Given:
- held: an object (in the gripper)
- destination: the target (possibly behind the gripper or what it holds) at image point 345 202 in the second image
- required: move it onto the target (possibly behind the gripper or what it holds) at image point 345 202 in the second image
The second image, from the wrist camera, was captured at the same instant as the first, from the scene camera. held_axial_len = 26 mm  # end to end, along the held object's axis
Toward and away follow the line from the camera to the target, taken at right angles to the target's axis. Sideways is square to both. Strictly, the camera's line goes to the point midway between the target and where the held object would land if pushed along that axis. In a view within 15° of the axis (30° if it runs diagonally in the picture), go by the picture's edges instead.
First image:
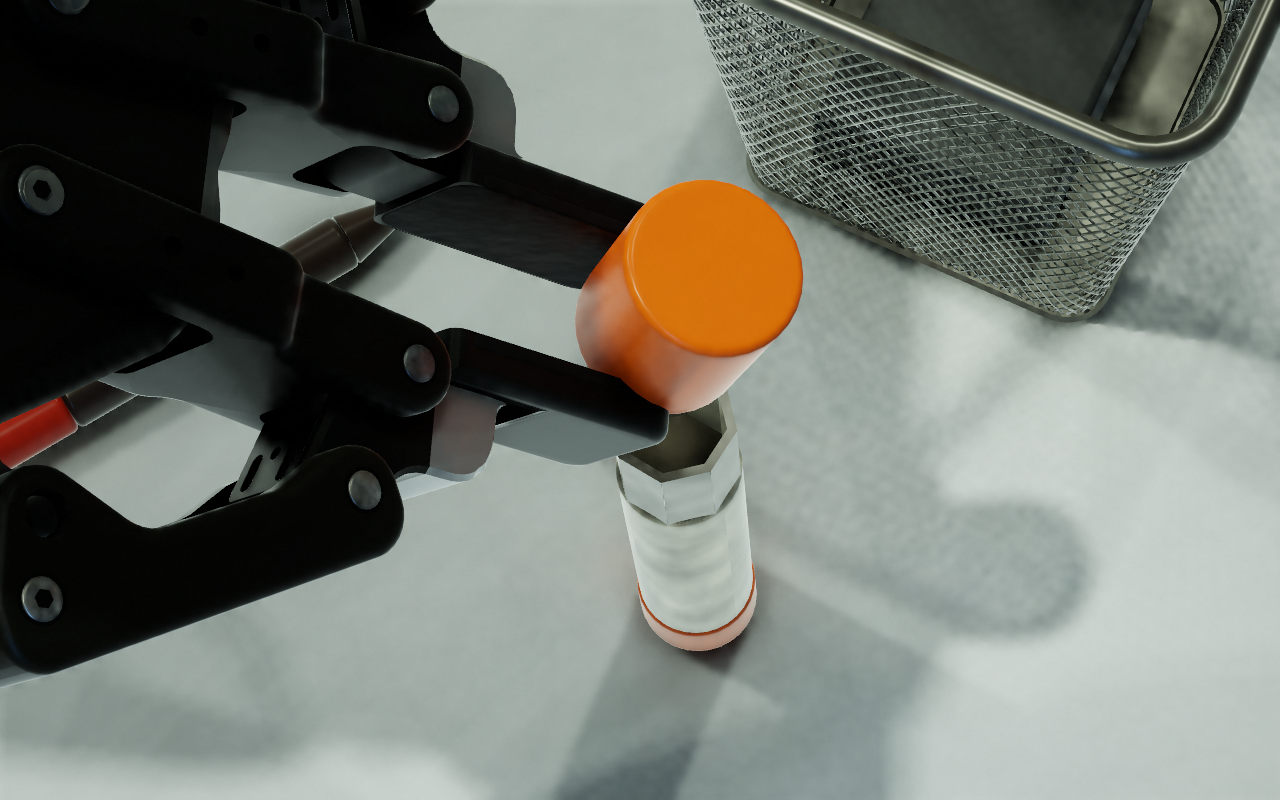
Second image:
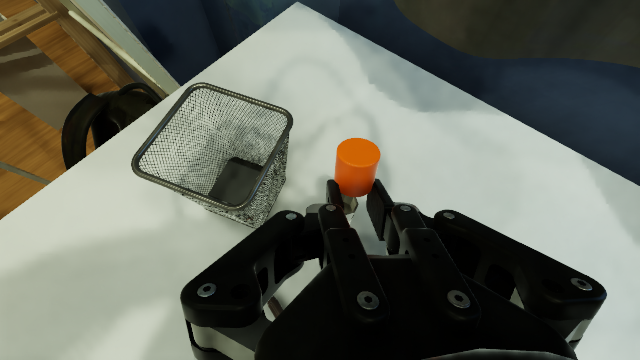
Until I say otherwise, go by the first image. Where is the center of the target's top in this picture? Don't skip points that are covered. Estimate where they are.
(672, 421)
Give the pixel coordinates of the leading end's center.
(659, 331)
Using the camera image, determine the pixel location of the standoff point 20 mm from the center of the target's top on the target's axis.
(666, 375)
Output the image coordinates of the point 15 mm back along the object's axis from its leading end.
(690, 294)
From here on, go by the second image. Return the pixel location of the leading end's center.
(353, 182)
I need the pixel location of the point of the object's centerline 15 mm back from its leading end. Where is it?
(356, 165)
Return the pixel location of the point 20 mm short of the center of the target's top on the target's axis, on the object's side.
(349, 193)
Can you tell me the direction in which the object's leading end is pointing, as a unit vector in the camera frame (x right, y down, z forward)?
[-0.02, 0.68, 0.74]
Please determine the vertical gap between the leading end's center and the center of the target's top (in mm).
38.1
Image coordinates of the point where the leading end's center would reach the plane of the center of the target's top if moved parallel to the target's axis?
(346, 203)
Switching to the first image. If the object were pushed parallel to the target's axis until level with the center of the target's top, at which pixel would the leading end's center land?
(670, 422)
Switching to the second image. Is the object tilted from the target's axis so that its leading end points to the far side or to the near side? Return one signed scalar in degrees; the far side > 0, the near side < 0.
-17
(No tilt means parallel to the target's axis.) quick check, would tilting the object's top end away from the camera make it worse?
yes
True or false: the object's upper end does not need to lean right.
false
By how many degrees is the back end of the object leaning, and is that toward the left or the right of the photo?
7°, toward the left.
